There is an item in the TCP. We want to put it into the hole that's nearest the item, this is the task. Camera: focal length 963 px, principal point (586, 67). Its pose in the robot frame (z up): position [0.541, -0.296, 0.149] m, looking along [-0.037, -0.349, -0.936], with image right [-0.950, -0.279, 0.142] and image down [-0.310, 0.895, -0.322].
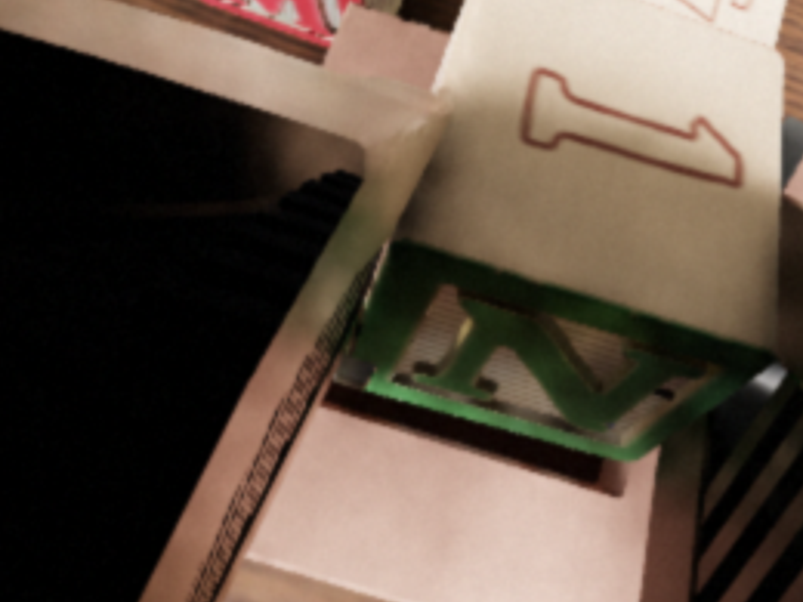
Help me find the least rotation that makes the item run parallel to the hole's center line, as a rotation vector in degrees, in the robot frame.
[-20, 6, 0]
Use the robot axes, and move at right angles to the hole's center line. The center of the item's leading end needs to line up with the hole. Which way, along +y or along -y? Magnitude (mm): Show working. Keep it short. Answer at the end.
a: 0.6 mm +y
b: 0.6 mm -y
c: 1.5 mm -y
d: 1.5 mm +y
Move right ≈ 0.1 mm, along [-0.96, -0.28, 0.00]
Move down in the image ≈ -0.6 mm, along [-0.28, 0.96, 0.00]
y: 0.1 × -0.28 + -0.6 × 0.96 = -0.6 mm
Final answer: b
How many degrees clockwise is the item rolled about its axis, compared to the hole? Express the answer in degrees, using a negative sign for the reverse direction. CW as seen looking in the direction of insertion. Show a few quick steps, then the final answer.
Across its bottom, its midline runs from (381, 239) to (650, 321)
Matched to the hole, that would run from (383, 233) to (649, 327)
So it's rolled about 3° counterclockwise
Final answer: -3
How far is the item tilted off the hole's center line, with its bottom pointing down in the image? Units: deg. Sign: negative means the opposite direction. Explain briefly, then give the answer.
Bottom at (519, 281)
20 mm back along its center line: (583, 188)
If it were straight, that would be at (537, 254)
The difference has a component of 69.5 px up in the image
At about 11.71 px/mm, that's 69.5 / 11.71 = 5.9 mm
Its top leans asin(5.9 / 20) = 17° that way, so its bottom points down in the image
Final answer: +17
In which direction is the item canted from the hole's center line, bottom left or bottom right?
Left
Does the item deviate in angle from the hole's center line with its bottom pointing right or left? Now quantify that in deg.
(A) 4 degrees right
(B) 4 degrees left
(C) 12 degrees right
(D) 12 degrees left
D
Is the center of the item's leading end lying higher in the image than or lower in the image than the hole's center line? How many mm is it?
Lower, 0.6 mm
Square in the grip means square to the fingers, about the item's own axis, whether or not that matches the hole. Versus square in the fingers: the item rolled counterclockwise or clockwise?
Counterclockwise
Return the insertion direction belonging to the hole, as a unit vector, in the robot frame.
[0.00, 0.00, -1.00]
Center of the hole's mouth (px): (514, 284)
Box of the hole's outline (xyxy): [300, 89, 702, 500]
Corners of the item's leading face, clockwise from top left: (420, 121), (664, 201), (633, 466), (333, 383)
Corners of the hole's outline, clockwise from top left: (417, 89), (702, 182), (622, 500), (300, 400)
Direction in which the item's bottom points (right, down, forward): [-0.33, 0.57, 0.75]
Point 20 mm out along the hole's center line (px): (530, 259)
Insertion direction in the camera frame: [-0.14, 0.32, 0.94]
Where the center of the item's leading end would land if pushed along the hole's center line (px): (513, 289)
